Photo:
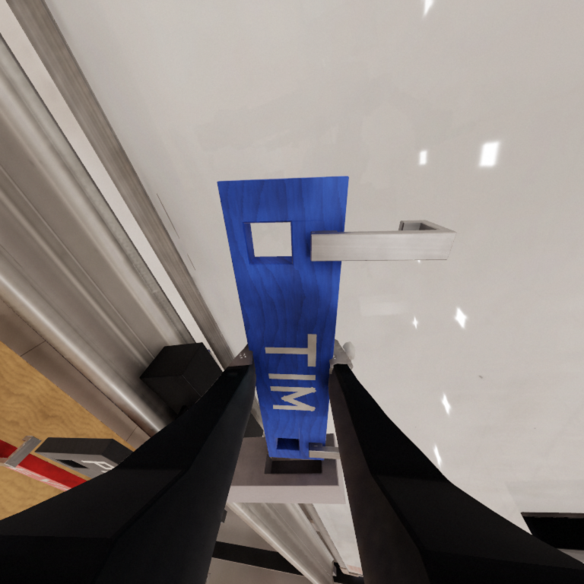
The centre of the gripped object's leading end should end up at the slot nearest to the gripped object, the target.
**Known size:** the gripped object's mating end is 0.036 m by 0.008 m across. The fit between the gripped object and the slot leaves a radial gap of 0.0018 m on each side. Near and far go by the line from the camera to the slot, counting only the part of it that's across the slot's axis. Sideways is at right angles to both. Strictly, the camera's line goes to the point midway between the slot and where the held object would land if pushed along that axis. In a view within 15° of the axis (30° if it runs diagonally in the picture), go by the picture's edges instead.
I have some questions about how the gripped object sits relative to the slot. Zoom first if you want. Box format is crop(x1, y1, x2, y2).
crop(120, 280, 400, 560)
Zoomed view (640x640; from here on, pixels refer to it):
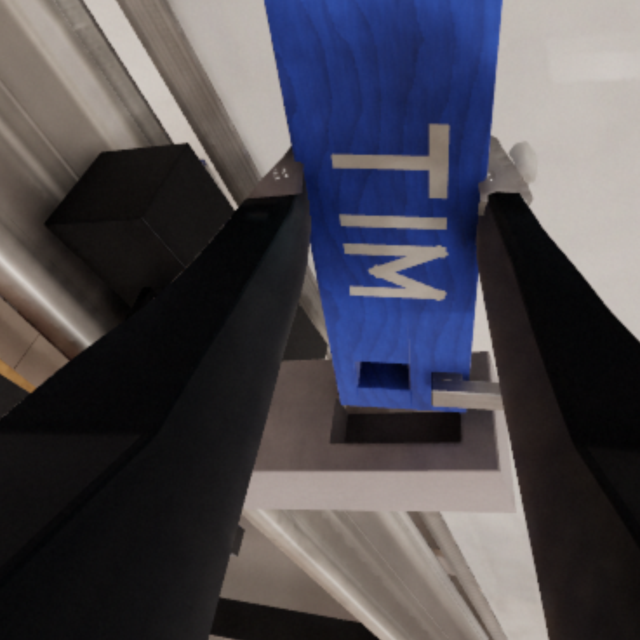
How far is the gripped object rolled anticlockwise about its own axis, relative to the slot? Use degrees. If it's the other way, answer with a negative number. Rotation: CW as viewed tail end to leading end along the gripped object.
0
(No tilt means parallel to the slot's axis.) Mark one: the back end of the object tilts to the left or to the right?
right
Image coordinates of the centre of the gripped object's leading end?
[403, 392]
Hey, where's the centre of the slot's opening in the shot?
[394, 418]
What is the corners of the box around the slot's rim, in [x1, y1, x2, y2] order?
[329, 393, 461, 444]
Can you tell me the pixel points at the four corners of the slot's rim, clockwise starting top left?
[335, 397], [459, 393], [461, 442], [329, 444]
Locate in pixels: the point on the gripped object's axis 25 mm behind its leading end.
[401, 347]
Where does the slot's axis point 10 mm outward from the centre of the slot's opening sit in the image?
[386, 404]
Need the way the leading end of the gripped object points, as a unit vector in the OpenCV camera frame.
[0.04, 0.87, 0.49]
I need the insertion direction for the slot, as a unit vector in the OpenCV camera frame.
[0.25, 0.82, 0.51]
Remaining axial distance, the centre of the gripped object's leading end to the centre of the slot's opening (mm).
9.3 mm
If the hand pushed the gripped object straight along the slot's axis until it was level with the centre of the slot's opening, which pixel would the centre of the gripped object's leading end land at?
[410, 406]
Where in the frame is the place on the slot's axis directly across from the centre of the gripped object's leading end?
[386, 405]
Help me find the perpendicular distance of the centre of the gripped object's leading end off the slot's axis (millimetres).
5.6 mm
